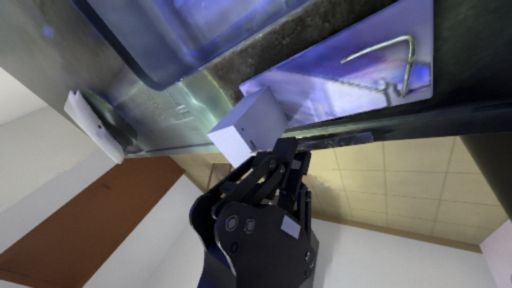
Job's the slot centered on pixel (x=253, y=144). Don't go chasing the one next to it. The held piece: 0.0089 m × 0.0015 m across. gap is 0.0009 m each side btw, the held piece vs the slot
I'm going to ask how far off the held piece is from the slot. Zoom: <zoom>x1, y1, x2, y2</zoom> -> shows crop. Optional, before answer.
<zoom>210, 100, 310, 200</zoom>
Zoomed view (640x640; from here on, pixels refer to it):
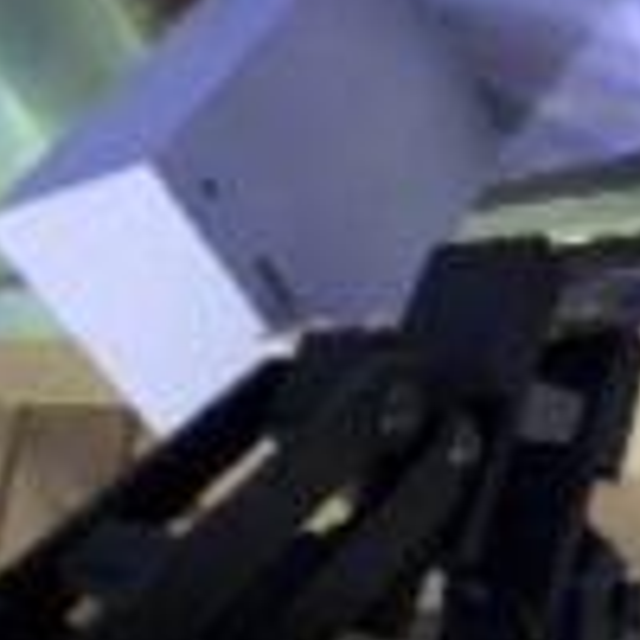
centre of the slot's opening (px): (277, 286)
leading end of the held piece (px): (274, 352)
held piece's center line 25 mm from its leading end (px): (412, 331)
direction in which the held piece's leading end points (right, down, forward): [-0.74, 0.15, 0.65]
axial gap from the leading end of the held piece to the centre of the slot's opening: 1.1 mm
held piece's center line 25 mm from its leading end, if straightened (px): (413, 334)
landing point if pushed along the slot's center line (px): (268, 353)
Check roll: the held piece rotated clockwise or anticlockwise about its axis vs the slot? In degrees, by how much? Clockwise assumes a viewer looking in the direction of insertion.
Can't tell exactly from this view: probably between 16° clockwise and 23° anticlockwise. A closer look or another angle would help.
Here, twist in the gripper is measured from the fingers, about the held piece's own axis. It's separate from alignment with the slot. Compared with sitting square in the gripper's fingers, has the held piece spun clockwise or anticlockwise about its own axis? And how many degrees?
Unclear from this view: probably between 6° clockwise and 33° anticlockwise. A closer look or another angle would help.
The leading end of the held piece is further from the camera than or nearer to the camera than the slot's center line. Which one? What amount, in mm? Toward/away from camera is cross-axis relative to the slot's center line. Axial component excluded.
4.3 mm nearer
